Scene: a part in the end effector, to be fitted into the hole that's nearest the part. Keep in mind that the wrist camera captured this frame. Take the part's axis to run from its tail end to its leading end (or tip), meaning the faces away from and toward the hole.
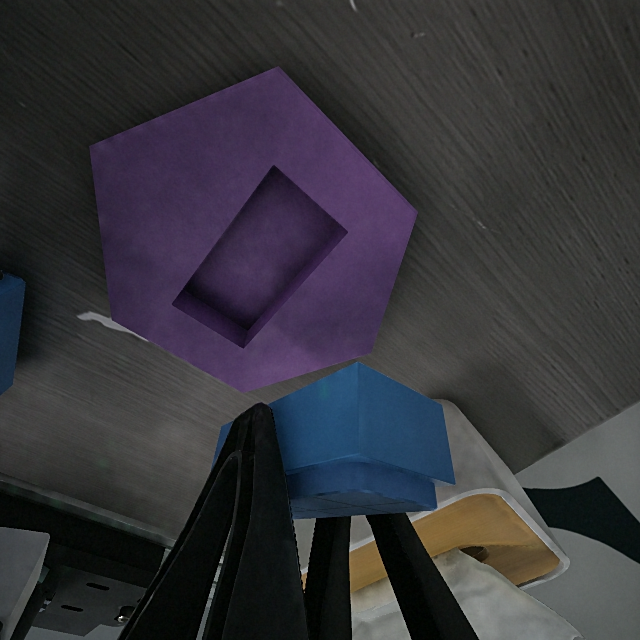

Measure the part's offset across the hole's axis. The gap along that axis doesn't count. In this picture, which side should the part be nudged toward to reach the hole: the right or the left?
It should be nudged toward the left.
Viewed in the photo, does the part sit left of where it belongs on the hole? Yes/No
No
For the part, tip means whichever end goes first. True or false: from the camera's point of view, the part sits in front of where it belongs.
False
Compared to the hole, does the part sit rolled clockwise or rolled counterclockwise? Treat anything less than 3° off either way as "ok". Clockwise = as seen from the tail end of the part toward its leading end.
ok
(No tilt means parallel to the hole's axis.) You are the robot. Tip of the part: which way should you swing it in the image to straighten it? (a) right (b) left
b
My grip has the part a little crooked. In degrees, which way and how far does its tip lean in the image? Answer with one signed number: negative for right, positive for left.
-4°
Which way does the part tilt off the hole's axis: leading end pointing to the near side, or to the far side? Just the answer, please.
near side
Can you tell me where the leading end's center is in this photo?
(318, 416)
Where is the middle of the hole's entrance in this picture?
(256, 269)
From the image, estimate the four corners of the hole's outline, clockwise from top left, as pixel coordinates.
(273, 164), (348, 232), (243, 349), (171, 304)
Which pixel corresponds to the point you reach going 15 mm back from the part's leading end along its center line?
(314, 470)
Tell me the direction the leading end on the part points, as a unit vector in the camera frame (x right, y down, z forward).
[0.06, -0.80, 0.60]
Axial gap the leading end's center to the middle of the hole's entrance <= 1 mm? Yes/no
no
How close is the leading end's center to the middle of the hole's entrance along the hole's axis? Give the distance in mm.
47.1 mm
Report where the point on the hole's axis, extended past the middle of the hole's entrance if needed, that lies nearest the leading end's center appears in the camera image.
(236, 338)
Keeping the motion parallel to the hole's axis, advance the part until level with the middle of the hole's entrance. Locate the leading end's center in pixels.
(311, 332)
